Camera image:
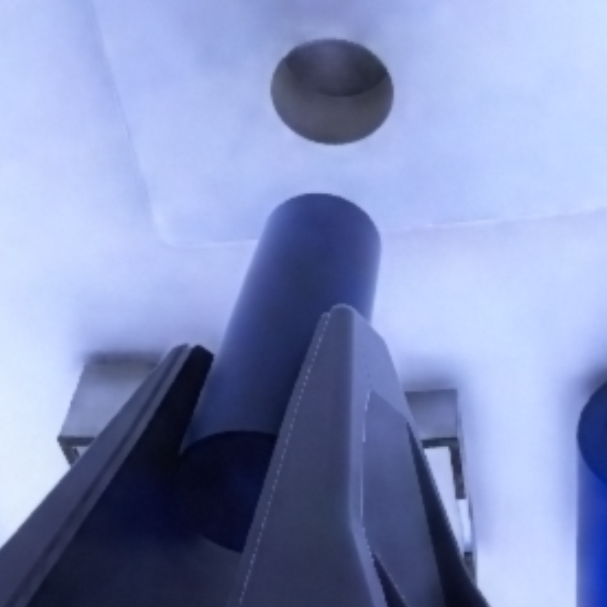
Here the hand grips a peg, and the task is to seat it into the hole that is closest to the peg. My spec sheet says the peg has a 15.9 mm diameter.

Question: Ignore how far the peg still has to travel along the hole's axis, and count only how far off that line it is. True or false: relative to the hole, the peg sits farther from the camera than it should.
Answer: True
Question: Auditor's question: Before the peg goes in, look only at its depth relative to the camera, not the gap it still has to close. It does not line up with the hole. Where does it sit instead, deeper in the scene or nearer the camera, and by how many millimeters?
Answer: Deeper in the scene, 11.6 mm
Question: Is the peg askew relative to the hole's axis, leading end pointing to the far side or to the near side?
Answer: far side
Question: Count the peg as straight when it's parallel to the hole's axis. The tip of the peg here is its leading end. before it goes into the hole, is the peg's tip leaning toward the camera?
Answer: no
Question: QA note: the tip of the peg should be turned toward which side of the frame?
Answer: Left
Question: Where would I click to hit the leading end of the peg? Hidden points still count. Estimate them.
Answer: (321, 245)
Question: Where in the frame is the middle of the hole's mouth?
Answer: (331, 93)
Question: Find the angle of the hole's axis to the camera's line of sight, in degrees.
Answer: 31 deg
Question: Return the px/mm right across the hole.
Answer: 7.1
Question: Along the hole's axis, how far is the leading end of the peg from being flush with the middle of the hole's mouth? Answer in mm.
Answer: 19.6 mm
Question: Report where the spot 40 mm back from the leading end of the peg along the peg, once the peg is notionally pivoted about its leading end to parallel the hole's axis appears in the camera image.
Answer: (286, 484)
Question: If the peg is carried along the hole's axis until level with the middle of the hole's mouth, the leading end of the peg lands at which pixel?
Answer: (332, 162)
